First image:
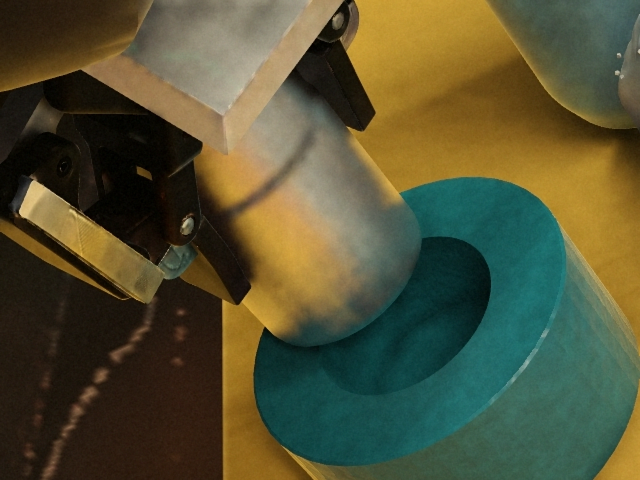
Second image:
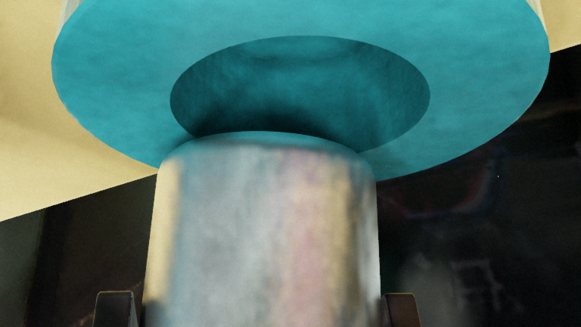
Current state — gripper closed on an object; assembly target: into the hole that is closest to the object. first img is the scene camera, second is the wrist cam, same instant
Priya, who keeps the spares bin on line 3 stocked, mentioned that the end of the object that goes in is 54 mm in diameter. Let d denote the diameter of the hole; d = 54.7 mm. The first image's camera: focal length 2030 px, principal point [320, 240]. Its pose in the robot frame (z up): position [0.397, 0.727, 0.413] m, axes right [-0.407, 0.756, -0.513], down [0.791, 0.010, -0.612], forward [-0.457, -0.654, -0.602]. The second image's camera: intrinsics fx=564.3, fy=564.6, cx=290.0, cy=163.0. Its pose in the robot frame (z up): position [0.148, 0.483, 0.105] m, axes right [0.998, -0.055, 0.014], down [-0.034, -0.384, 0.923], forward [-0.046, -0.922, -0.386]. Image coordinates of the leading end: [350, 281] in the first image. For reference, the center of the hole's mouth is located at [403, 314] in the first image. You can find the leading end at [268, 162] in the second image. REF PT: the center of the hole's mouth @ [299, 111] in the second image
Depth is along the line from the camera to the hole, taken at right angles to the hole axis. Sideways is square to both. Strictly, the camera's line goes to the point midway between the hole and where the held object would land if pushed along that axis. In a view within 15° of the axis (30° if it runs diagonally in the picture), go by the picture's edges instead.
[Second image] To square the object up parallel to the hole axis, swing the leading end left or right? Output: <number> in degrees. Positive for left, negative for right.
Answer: 2

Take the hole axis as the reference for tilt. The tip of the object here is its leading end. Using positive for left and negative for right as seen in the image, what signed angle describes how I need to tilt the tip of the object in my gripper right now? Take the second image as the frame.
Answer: 2°

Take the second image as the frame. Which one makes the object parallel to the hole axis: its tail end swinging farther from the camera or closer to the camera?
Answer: closer

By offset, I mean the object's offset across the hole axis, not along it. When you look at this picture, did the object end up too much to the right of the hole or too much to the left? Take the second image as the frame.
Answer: left

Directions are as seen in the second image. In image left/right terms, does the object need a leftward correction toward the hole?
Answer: No

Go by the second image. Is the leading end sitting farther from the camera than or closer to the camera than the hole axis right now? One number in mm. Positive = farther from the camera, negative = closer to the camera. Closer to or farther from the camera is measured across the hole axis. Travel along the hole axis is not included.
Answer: 22.9
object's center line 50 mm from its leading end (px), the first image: [250, 166]
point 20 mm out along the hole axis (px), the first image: [367, 270]
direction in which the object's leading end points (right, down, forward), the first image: [0.56, 0.64, 0.53]
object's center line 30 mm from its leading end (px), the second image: [263, 284]
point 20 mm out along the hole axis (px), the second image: [301, 199]
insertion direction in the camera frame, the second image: [-0.01, -0.92, 0.39]
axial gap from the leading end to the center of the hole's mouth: 2.2 mm
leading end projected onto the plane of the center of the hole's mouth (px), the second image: [268, 154]
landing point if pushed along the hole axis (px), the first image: [354, 286]

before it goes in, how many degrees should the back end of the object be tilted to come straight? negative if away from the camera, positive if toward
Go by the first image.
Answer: +5°

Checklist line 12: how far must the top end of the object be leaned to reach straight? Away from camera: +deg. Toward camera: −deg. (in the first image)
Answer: -5°

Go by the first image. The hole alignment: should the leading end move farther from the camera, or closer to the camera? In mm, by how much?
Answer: closer, 23.4 mm

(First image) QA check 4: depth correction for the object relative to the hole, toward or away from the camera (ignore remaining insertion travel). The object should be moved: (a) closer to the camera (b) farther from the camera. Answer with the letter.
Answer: a
